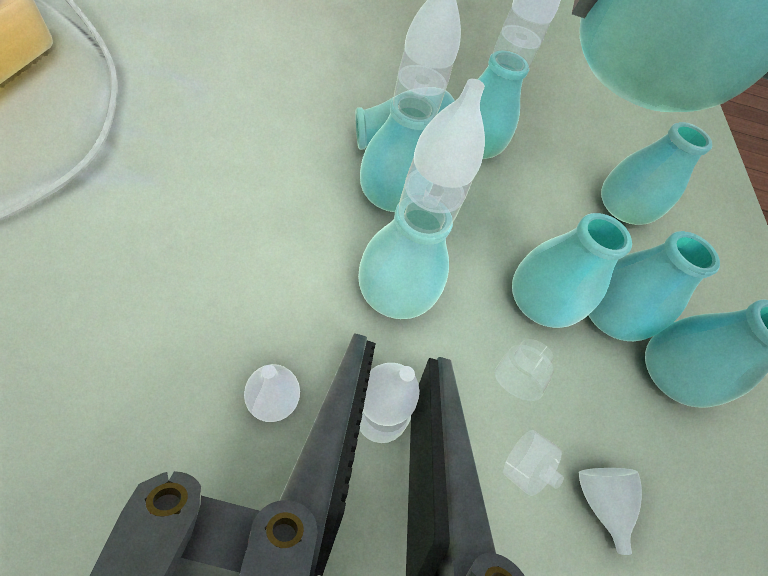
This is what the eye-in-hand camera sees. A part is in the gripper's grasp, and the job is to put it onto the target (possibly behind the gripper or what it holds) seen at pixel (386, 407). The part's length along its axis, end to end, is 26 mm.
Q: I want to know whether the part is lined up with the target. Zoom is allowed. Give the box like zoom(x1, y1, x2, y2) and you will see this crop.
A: zoom(320, 330, 460, 470)
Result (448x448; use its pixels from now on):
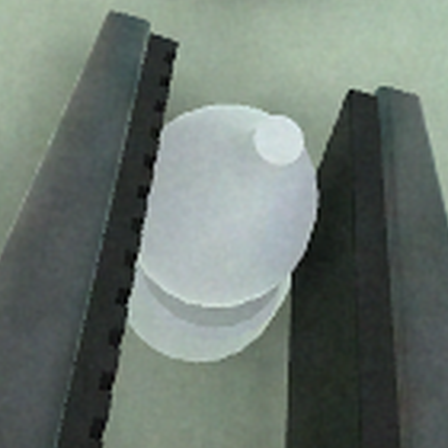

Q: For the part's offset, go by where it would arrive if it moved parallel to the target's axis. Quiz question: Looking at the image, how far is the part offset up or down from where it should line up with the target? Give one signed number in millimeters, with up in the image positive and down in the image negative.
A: +1 mm

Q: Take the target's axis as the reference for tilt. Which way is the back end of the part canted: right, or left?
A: It's canted right.

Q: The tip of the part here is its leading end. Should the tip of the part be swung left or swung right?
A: It should be swung right.

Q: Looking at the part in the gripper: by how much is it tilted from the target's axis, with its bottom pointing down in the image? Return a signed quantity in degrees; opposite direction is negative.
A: -2

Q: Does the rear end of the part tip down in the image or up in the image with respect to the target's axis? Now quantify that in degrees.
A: Down, 2°

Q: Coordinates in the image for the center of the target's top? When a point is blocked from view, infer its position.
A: (212, 249)

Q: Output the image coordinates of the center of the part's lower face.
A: (212, 212)

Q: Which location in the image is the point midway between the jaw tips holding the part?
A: (236, 150)

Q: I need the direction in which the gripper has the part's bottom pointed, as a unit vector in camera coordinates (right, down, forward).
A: [-0.23, 0.47, 0.85]

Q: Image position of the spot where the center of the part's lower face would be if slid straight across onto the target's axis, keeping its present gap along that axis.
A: (230, 222)

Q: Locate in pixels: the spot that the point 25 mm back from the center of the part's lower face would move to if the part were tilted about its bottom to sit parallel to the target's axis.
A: (261, 130)

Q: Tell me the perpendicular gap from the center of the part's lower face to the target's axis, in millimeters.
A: 2 mm
